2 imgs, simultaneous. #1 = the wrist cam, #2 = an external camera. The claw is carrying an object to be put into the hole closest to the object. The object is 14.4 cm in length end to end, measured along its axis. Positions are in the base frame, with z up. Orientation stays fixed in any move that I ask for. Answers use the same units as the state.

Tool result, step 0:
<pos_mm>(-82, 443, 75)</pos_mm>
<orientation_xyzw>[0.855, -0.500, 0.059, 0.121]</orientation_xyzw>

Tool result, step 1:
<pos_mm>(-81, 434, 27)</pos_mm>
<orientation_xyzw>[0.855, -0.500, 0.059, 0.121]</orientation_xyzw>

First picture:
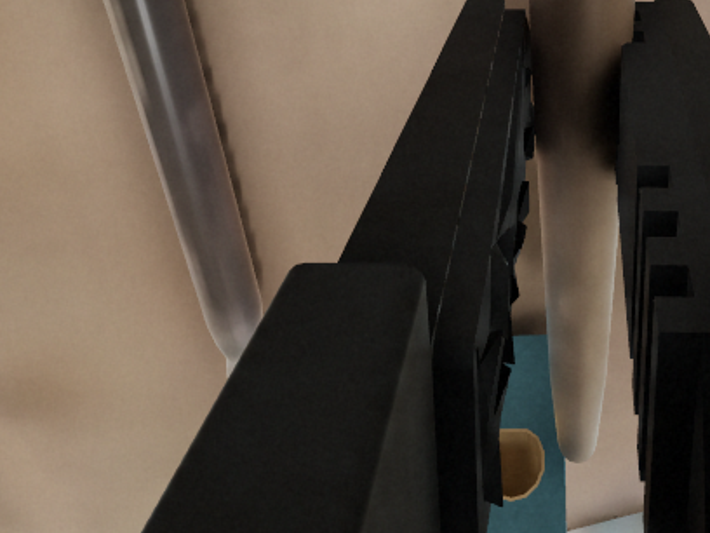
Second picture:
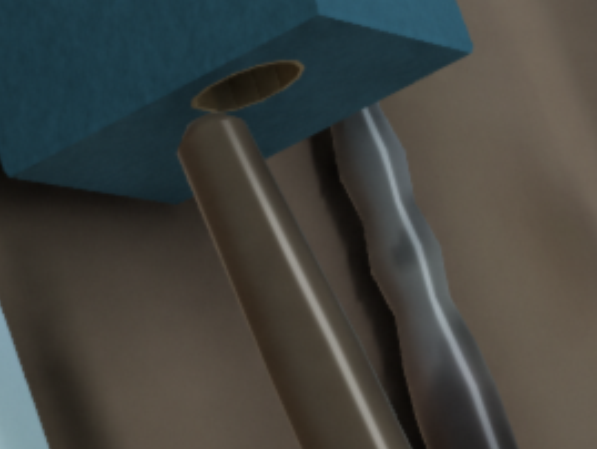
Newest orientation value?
[0.855, -0.500, 0.059, 0.121]
